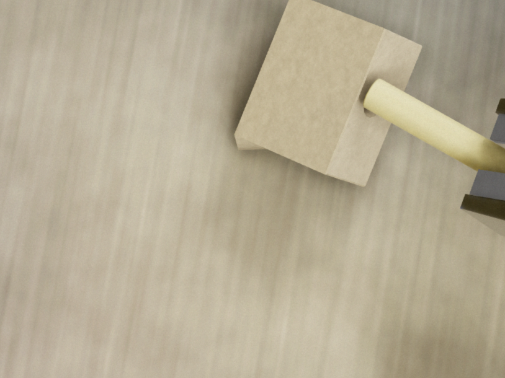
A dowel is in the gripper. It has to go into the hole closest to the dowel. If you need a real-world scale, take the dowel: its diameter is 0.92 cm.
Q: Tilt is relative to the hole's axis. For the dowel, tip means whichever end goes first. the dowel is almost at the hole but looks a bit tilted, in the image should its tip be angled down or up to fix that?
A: its tip should be angled down.

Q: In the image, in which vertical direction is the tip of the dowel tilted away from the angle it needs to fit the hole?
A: Up

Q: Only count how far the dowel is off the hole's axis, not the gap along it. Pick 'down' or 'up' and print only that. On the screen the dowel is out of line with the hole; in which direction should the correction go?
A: down

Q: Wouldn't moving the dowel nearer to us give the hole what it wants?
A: No

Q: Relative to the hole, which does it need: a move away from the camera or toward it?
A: away

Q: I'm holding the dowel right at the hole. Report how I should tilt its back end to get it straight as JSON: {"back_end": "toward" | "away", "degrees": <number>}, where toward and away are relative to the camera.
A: {"back_end": "toward", "degrees": 18}

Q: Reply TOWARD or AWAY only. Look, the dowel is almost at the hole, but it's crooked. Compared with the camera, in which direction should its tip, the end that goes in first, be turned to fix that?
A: AWAY

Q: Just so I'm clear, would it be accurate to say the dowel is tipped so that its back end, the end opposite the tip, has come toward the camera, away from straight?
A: No
